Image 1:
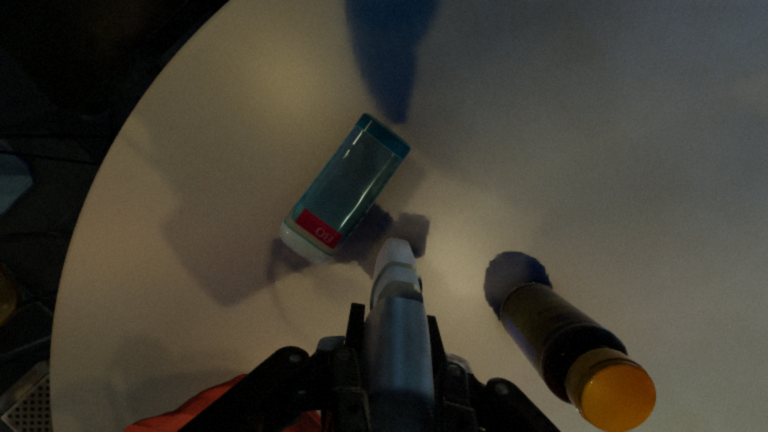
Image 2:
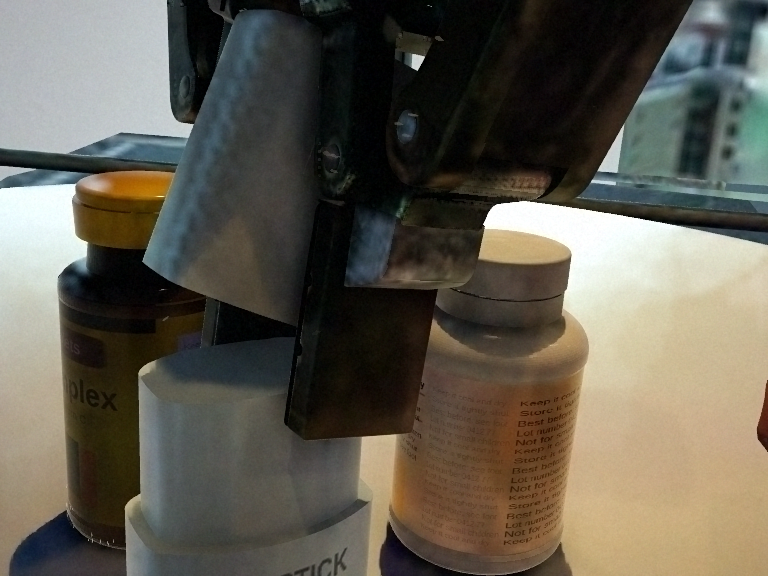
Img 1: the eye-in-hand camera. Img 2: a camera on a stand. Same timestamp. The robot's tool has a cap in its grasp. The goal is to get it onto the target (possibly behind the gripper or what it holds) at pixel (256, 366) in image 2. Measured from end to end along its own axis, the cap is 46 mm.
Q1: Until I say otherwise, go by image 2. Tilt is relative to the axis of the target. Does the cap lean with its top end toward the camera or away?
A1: away
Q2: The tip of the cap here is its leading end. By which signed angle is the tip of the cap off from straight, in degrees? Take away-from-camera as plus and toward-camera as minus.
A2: -12.3°
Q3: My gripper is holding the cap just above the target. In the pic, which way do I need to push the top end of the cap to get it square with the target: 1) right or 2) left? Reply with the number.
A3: 2
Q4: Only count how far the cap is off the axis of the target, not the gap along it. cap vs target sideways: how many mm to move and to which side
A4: 2 mm, left
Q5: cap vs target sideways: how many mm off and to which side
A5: 2 mm, right
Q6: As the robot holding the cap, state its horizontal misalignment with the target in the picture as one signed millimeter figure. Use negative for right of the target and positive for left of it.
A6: -2 mm
